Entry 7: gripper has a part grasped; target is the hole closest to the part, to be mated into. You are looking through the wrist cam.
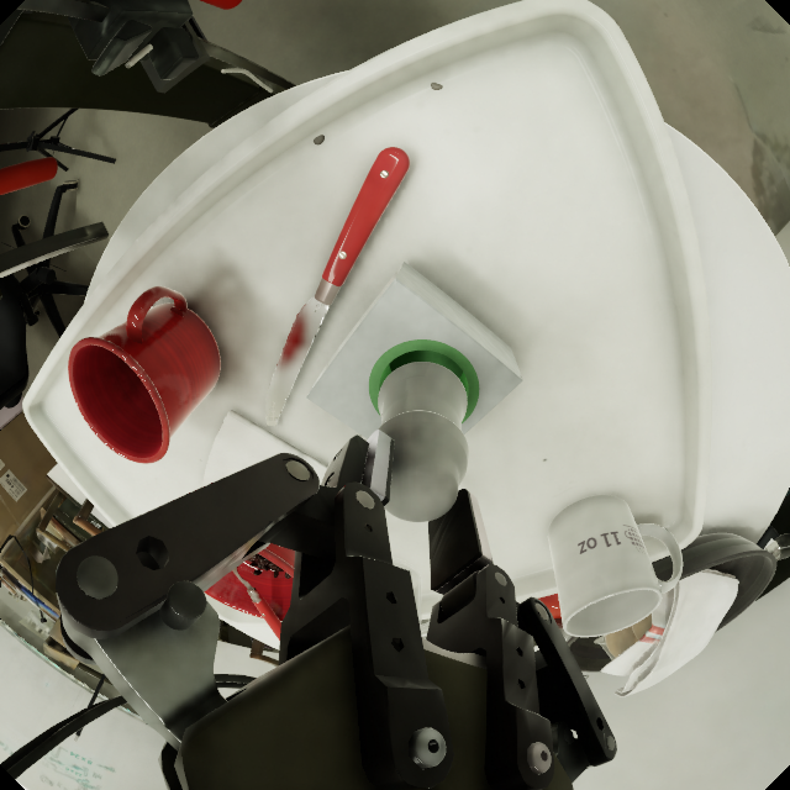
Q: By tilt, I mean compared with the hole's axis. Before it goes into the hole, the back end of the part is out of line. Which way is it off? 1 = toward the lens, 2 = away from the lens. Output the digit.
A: 1
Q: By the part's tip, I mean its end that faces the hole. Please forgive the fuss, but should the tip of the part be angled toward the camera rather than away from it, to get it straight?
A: Yes
